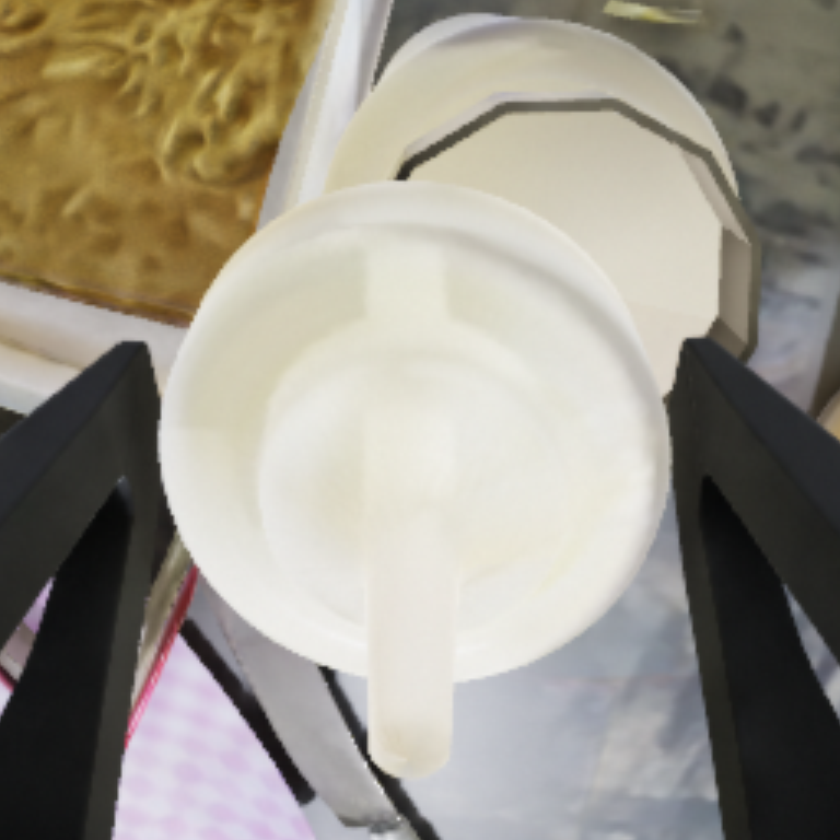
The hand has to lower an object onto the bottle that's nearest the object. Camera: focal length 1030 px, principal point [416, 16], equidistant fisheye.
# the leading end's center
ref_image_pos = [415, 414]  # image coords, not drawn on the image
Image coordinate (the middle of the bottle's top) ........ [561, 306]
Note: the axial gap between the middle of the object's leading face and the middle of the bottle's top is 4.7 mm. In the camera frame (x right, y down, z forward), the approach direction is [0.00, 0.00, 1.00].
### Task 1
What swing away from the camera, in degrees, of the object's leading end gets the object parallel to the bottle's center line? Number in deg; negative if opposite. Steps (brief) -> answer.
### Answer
If it were straight, the object would be seen about 22° from end-on
It's seen about 28° from end-on
Its tail end leans 28 - 22 = 6° away from the camera, so its leading end points towards the camera
=> +6
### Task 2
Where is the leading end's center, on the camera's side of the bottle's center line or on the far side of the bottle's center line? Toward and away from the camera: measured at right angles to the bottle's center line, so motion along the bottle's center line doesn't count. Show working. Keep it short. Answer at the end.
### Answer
Leading end at [415, 414], bottle at [561, 306]
Gap along the axis ≈ 4.7 mm
Pushed straight on, it lands at [415, 399]
Its miss has a component of 63.2 px away from the camera
Scale that way ≈ 7.91 px/mm
Offset = 63.2 / 7.91 = 8.0 mm
=> far side
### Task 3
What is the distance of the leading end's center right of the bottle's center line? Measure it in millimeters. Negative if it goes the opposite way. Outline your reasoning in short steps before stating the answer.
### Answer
Leading end at [415, 414], bottle at [561, 306]
Gap along the axis ≈ 4.7 mm
Pushed straight on, it lands at [415, 399]
Its miss has a component of 160.8 px left
Scale that way ≈ 8.54 px/mm
Offset = 160.8 / 8.54 = 18.8 mm
=> -18.8
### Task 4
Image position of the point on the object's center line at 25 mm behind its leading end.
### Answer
[412, 535]
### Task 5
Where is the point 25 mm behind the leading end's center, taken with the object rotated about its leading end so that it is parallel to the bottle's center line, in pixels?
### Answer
[413, 514]
